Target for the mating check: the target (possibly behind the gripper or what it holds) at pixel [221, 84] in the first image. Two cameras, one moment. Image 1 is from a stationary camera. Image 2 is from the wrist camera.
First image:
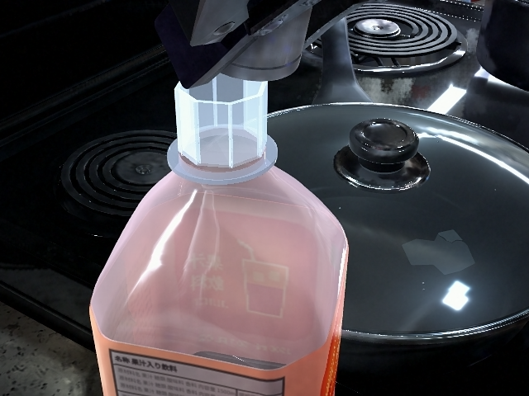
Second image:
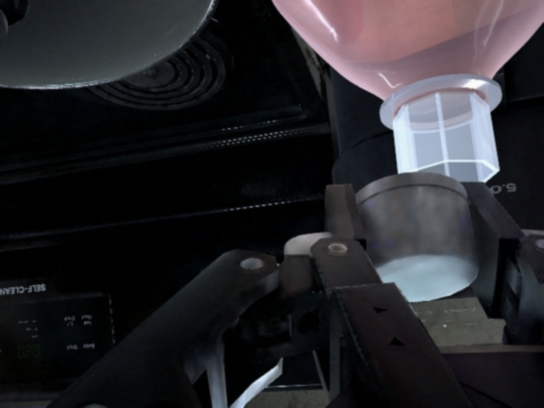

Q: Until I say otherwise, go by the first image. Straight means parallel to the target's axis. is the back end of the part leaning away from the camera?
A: no
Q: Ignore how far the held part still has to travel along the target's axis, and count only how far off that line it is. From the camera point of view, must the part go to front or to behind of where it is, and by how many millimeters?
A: To front, 9.3 mm
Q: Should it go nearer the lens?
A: Yes
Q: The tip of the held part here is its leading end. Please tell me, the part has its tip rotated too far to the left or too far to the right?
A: Too far to the left.
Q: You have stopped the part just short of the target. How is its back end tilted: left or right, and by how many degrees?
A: Right, 10.2°
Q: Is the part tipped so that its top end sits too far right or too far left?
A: right
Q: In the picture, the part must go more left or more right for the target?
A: More left
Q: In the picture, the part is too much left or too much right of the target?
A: Too much right
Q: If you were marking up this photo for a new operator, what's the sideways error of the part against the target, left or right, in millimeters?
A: Right, 7.2 mm
